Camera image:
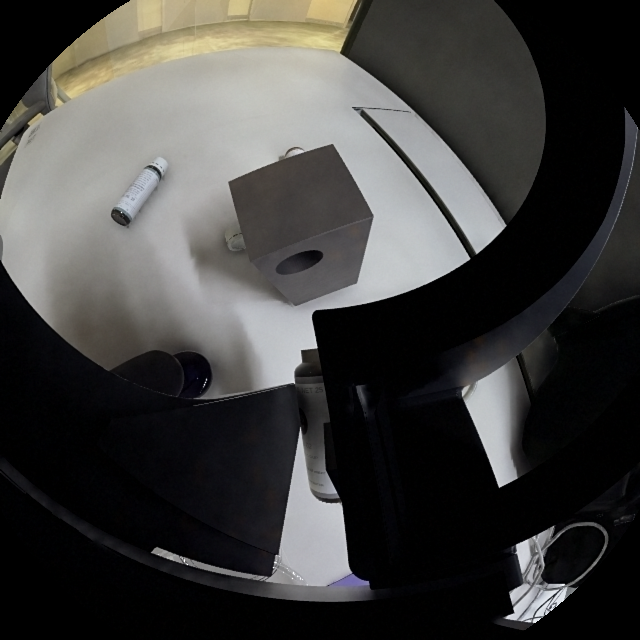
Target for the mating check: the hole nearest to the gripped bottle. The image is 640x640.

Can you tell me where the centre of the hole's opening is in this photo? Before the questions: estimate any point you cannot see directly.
(299, 263)
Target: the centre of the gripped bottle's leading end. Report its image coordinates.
(319, 348)
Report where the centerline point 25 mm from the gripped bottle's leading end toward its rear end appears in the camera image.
(325, 404)
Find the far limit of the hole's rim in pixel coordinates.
(302, 271)
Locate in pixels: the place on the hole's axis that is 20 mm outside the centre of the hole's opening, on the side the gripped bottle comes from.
(313, 299)
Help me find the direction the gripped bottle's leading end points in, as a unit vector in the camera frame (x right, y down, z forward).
[-0.11, -0.99, 0.11]
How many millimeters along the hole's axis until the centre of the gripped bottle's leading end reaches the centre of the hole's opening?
43 mm
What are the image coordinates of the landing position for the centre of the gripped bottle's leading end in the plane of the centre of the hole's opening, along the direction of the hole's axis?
(287, 260)
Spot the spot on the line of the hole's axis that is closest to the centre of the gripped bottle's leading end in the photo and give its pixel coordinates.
(330, 344)
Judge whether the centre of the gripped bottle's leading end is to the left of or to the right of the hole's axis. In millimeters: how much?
5 mm left
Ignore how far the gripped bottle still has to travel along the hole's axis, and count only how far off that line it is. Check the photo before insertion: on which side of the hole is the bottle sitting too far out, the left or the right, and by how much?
The left, 5 mm
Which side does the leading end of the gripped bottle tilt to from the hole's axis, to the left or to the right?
right
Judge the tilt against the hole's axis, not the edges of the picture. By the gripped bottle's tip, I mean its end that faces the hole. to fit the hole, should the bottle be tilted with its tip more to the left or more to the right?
left
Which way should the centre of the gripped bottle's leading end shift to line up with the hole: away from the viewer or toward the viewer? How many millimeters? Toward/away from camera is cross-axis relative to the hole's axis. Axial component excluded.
9 mm away
